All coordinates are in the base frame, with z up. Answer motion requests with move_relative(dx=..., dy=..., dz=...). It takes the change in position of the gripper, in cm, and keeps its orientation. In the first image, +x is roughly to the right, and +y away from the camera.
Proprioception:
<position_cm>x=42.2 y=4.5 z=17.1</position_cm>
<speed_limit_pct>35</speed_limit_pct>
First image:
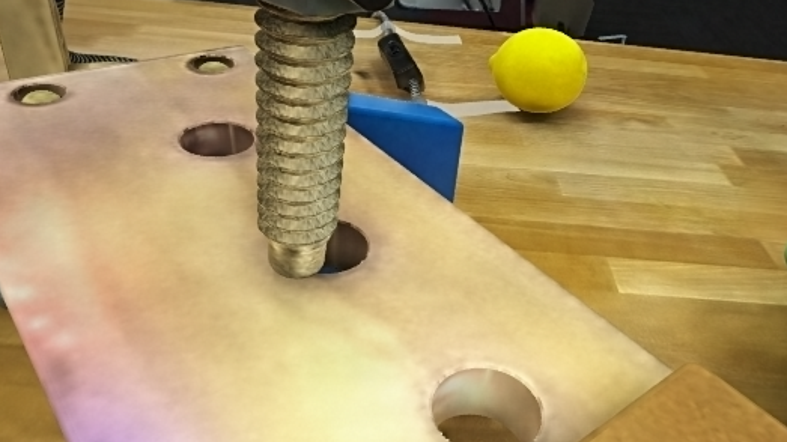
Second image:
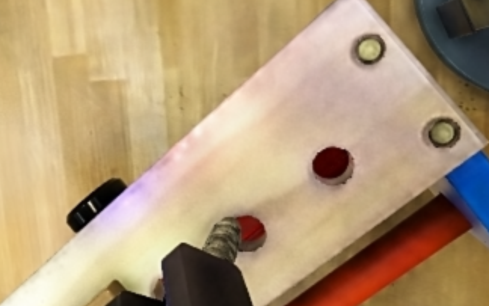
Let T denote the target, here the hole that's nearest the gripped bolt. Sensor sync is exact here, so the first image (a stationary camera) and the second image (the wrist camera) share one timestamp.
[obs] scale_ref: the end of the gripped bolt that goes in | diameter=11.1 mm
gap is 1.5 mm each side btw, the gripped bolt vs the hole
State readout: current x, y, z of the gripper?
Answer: x=42.2 y=4.5 z=17.1
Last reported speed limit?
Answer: 35%
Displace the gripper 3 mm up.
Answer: move_relative(dx=0.0, dy=0.0, dz=0.3)
